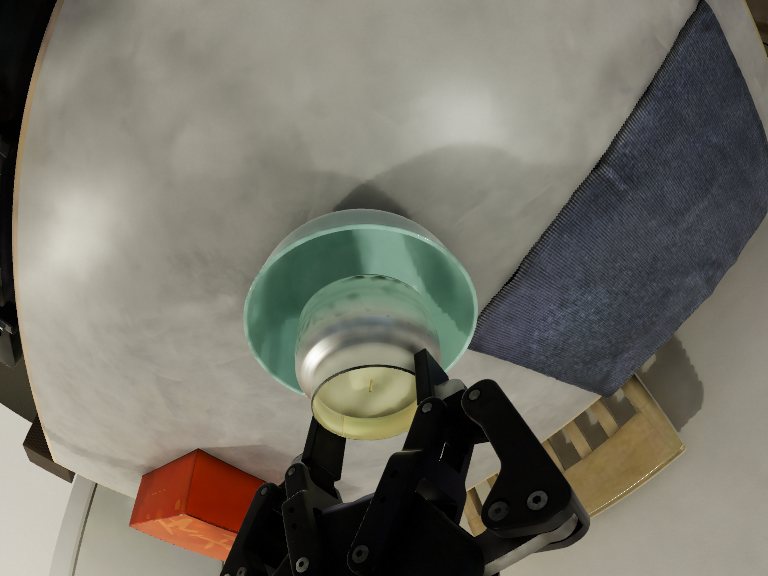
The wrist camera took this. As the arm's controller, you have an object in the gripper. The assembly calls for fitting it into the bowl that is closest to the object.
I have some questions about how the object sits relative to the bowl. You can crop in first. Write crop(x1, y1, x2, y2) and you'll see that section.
crop(130, 70, 570, 510)
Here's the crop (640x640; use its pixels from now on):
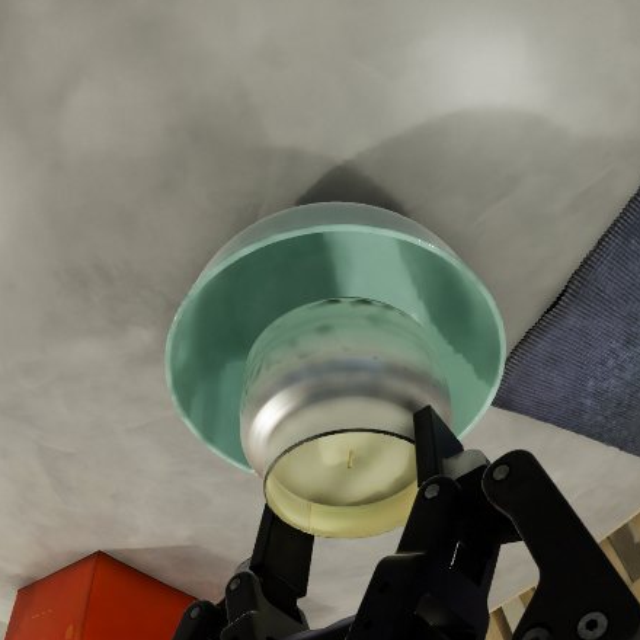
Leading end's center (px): (342, 377)
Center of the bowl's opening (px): (338, 384)
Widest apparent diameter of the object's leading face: 190 px
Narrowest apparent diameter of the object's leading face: 147 px
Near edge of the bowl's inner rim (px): (323, 231)
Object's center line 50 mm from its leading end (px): (350, 469)
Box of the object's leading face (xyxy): [246, 295, 437, 442]
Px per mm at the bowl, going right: 2.3
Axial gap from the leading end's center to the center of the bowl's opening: 5 mm
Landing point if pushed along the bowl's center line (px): (341, 369)
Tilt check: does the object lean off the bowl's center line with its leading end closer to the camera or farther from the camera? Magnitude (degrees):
Farther, 2.2°
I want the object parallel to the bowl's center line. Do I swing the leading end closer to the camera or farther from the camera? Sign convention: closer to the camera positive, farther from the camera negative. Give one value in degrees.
2.2
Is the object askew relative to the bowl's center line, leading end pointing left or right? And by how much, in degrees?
Right, 0.9°
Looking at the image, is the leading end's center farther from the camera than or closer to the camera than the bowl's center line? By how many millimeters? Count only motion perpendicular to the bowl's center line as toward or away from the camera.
Closer, 8 mm
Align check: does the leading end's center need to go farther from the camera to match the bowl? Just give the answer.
Yes
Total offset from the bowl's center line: 8 mm
